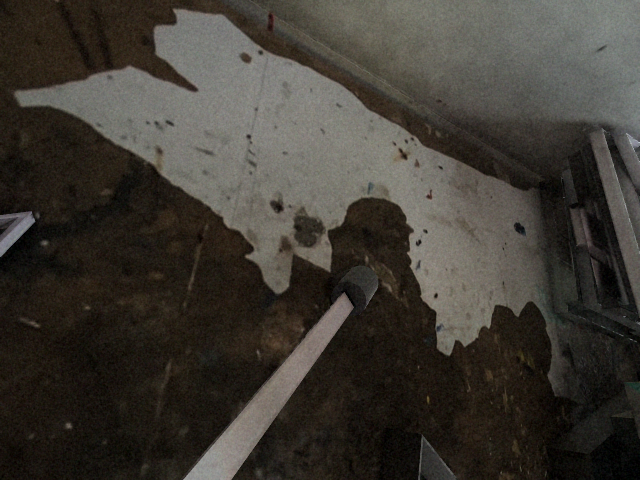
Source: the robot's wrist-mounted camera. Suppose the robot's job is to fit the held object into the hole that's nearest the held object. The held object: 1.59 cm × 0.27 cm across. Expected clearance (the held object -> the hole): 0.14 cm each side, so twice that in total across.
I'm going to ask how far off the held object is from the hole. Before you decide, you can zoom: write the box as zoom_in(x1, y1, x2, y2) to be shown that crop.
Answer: zoom_in(280, 250, 380, 350)
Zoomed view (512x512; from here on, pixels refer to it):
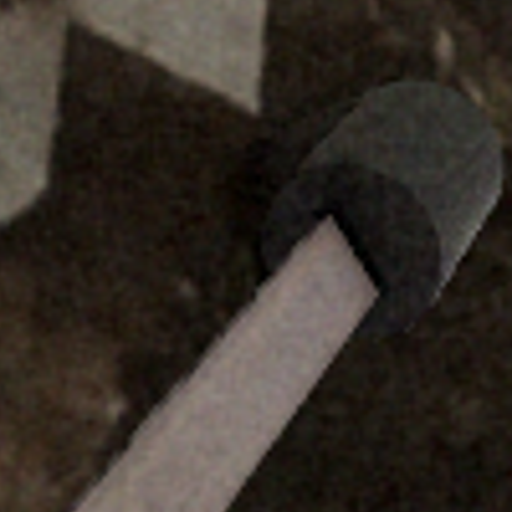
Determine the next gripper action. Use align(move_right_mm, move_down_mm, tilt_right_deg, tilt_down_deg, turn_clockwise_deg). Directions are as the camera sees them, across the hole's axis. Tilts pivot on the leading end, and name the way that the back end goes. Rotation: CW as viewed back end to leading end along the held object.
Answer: align(-0.1, -0.1, 1, 0, 2)
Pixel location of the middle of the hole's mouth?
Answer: (350, 252)
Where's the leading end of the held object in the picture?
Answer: (348, 257)
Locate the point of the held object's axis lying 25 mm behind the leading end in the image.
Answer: (301, 316)
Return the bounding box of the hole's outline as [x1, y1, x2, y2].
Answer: [311, 198, 390, 304]
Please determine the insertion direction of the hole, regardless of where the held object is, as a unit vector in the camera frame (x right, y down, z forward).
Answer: [0.35, -0.22, 0.91]
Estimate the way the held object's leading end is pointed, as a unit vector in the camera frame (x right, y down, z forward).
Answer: [0.36, -0.22, 0.90]
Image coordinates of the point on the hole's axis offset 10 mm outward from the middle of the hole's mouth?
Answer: (334, 274)
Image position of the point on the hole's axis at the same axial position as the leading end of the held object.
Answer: (347, 256)
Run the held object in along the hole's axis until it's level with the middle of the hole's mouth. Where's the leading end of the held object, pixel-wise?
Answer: (351, 252)
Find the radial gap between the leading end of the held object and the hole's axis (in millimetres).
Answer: 0.2
